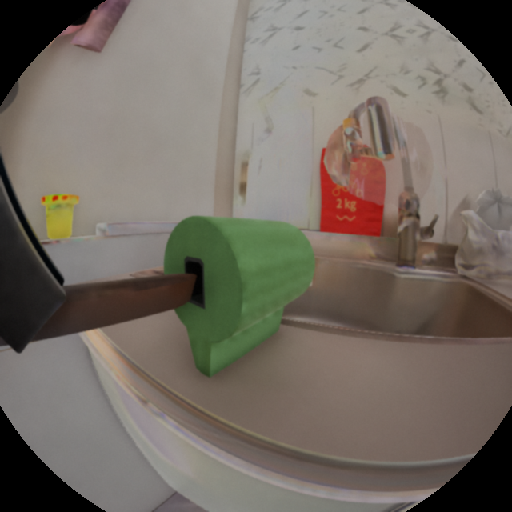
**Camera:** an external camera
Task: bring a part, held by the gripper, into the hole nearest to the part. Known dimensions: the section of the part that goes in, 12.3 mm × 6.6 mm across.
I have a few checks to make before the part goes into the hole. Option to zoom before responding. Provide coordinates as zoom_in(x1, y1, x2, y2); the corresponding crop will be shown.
zoom_in(60, 200, 250, 390)
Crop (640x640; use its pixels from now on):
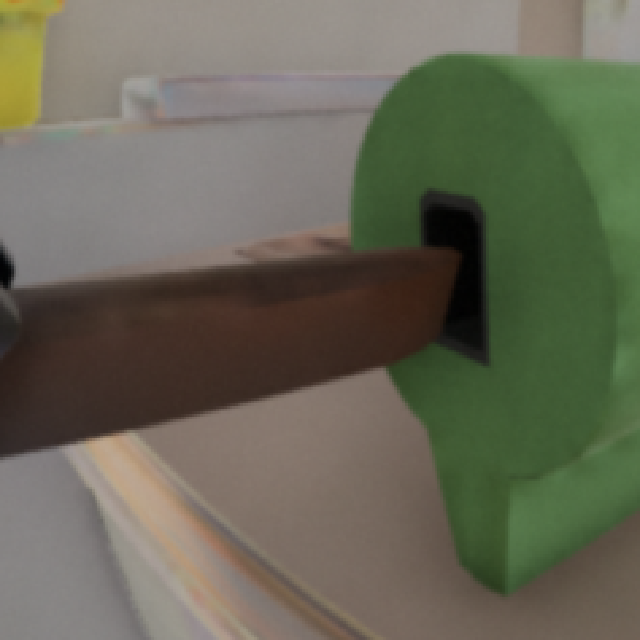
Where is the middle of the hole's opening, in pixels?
(452, 275)
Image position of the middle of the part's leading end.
(451, 292)
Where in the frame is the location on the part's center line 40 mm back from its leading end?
(85, 358)
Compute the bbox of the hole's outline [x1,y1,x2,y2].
[424, 202, 483, 348]
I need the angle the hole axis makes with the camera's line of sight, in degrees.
55°
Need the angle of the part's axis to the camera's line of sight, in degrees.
55°
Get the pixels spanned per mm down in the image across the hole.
8.5
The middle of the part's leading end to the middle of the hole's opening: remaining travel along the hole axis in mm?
3.2 mm
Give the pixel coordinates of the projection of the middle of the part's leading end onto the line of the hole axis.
(430, 280)
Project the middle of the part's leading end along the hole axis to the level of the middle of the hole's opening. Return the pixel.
(474, 287)
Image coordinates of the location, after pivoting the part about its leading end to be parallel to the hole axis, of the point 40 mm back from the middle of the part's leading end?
(89, 377)
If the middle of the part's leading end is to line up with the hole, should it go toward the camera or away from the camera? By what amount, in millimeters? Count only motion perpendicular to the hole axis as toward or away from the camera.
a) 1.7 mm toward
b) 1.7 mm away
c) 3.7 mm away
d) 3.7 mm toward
c
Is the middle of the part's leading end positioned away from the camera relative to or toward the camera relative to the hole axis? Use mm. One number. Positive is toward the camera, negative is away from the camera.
3.7
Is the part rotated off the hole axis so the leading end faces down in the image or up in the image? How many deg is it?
Down, 2°
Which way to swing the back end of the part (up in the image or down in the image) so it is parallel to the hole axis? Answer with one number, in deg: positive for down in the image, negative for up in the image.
2
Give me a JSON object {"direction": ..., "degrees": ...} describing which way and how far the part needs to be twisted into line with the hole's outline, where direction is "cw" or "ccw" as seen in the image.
{"direction": "ccw", "degrees": 23}
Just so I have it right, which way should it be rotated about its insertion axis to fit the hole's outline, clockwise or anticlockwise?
Anticlockwise
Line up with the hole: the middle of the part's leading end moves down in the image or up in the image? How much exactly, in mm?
Up, 1.9 mm
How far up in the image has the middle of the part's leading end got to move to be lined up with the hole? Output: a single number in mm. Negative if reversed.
1.9
